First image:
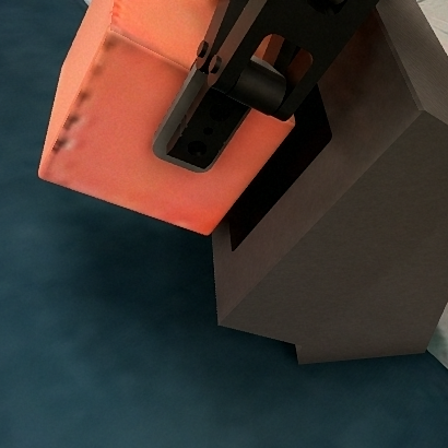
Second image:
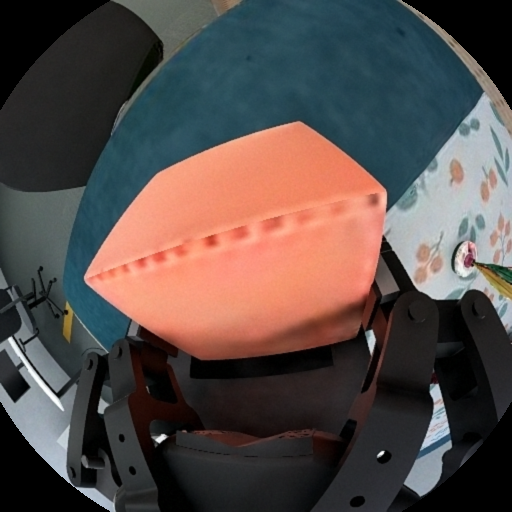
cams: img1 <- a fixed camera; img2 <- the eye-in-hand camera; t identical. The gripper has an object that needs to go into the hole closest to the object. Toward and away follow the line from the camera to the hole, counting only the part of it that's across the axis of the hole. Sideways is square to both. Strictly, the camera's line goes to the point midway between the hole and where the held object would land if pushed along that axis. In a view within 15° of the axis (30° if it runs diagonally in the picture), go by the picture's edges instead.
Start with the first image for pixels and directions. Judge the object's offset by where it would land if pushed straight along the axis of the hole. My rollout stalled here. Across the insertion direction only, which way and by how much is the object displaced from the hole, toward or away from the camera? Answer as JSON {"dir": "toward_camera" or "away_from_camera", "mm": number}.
{"dir": "away_from_camera", "mm": 13.1}
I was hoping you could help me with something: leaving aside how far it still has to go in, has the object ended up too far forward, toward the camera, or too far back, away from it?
back
